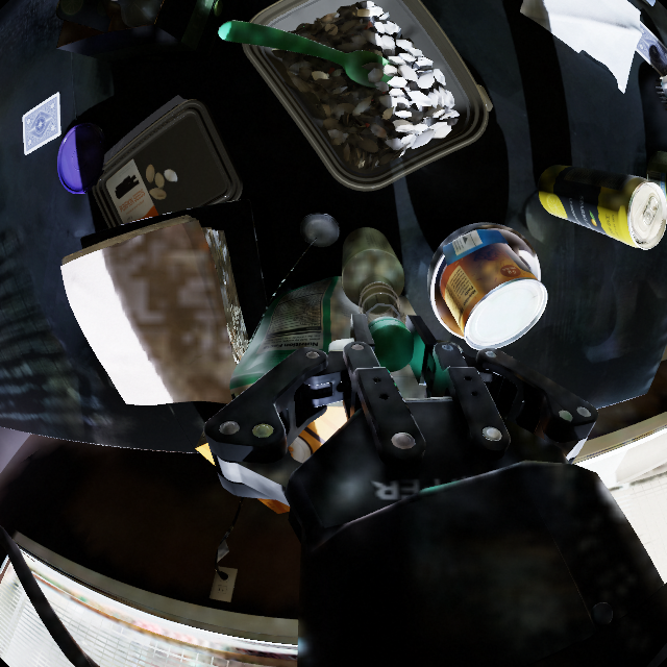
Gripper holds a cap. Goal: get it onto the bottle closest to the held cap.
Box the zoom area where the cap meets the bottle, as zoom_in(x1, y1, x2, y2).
zoom_in(310, 280, 420, 390)
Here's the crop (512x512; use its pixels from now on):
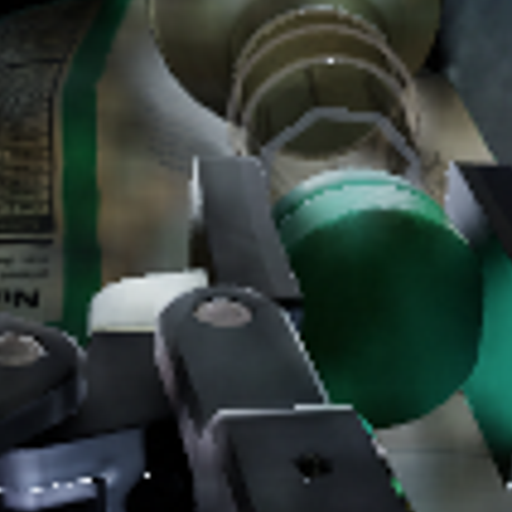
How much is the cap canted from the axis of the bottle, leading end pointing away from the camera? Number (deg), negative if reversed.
+10
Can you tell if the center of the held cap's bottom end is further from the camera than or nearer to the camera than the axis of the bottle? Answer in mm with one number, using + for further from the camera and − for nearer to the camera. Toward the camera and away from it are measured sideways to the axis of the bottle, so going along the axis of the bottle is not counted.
+6
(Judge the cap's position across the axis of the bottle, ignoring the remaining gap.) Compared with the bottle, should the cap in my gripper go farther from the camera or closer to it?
It should go closer to the camera.
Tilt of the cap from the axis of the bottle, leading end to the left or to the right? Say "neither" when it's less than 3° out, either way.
Left
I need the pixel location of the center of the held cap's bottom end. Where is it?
(350, 272)
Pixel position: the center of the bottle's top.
(338, 183)
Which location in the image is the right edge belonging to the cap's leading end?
(453, 246)
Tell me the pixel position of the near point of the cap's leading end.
(327, 171)
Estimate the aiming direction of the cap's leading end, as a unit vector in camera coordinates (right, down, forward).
[-0.02, -0.30, 0.95]
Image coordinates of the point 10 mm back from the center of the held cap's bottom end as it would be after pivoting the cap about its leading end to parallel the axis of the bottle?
(360, 318)
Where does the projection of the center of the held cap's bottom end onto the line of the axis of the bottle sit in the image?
(347, 229)
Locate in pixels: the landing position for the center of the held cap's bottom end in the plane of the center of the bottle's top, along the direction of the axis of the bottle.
(341, 225)
